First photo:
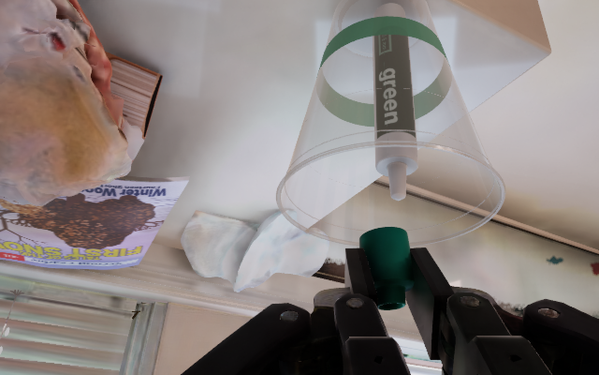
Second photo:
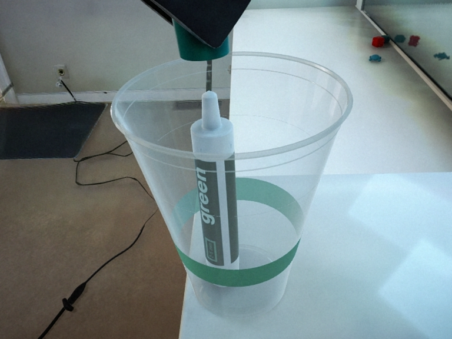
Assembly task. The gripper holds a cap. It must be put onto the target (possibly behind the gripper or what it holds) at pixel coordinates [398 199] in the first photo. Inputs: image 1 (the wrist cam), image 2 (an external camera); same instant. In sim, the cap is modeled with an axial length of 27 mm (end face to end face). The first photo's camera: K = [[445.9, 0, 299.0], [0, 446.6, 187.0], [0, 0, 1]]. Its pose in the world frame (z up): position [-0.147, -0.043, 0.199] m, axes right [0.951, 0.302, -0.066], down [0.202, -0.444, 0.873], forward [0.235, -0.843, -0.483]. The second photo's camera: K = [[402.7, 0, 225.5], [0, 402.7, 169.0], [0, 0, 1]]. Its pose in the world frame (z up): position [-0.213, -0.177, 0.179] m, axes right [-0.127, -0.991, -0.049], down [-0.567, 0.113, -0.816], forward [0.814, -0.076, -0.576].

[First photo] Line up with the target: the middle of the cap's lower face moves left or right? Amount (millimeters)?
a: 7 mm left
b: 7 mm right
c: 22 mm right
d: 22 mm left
b
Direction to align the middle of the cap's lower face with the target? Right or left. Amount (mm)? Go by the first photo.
7 mm right
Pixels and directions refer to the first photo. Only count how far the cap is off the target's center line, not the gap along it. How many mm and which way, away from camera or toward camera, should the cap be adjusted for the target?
5 mm away from the camera.
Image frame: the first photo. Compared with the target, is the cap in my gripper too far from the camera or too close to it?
It's too close to the camera.
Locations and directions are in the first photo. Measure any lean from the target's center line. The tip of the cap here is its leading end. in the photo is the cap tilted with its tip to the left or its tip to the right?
left
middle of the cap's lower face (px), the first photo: (382, 235)
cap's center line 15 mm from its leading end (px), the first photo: (386, 273)
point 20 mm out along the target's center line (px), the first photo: (400, 245)
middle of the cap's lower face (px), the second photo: (204, 54)
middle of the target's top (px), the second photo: (209, 91)
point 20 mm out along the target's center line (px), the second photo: (205, 41)
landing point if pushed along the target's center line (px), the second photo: (208, 100)
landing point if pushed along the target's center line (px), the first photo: (381, 194)
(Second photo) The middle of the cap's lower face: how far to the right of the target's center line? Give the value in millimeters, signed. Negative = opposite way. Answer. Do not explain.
0
